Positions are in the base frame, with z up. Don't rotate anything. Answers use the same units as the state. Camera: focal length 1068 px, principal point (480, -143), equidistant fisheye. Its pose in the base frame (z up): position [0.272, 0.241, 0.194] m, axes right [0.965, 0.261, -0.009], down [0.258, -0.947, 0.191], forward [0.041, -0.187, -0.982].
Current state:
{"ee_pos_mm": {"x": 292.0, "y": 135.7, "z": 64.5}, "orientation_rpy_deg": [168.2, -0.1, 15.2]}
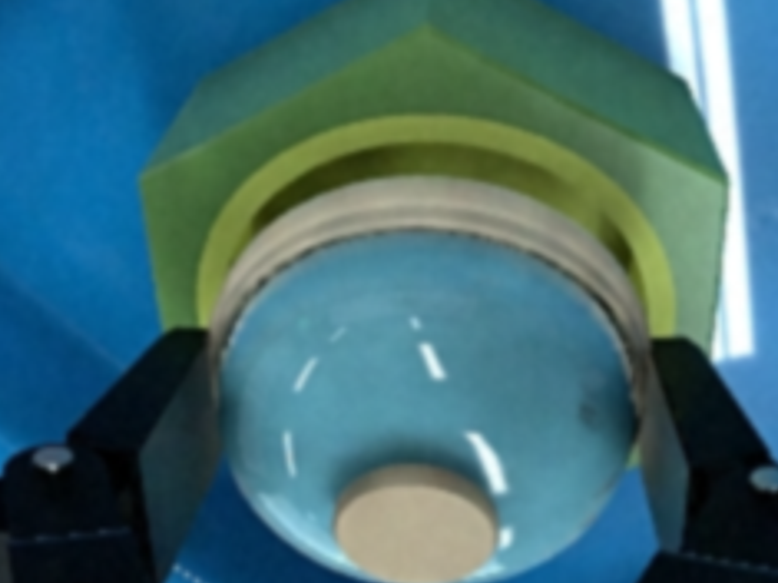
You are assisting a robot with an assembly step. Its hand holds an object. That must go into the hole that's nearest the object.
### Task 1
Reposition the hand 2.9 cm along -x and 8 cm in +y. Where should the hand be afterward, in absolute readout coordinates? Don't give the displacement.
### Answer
{"x": 263.0, "y": 215.7, "z": 64.5}
